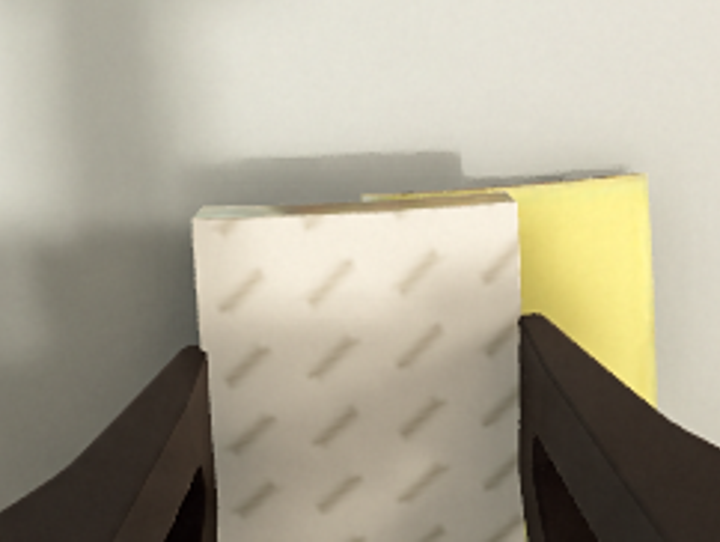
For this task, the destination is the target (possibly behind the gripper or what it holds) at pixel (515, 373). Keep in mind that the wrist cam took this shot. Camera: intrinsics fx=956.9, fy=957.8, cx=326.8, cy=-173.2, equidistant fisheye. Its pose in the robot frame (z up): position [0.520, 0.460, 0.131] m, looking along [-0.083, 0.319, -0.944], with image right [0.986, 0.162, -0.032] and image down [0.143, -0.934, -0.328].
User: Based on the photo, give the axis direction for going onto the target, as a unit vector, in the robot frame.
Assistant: [0.00, 0.00, -1.00]
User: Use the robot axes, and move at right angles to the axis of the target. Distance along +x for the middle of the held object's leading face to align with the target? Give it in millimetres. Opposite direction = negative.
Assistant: 19.1
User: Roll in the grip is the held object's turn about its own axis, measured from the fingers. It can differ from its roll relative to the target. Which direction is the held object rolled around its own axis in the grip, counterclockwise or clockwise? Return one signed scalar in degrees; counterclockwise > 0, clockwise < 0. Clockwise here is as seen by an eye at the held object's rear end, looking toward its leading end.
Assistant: 1
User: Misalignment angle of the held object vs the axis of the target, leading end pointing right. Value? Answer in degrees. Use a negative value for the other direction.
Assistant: 0
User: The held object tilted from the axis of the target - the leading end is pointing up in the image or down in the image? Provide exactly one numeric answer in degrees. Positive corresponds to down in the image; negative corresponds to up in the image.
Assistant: -7
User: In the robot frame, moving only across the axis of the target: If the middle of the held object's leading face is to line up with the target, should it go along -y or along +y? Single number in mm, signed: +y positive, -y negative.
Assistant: 3.4
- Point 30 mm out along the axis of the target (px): (562, 438)
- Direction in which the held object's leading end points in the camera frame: [0.02, 0.21, 0.98]
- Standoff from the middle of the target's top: 7.7 mm
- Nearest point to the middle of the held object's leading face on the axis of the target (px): (525, 387)
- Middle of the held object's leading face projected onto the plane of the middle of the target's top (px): (364, 381)
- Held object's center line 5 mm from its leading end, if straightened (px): (364, 406)
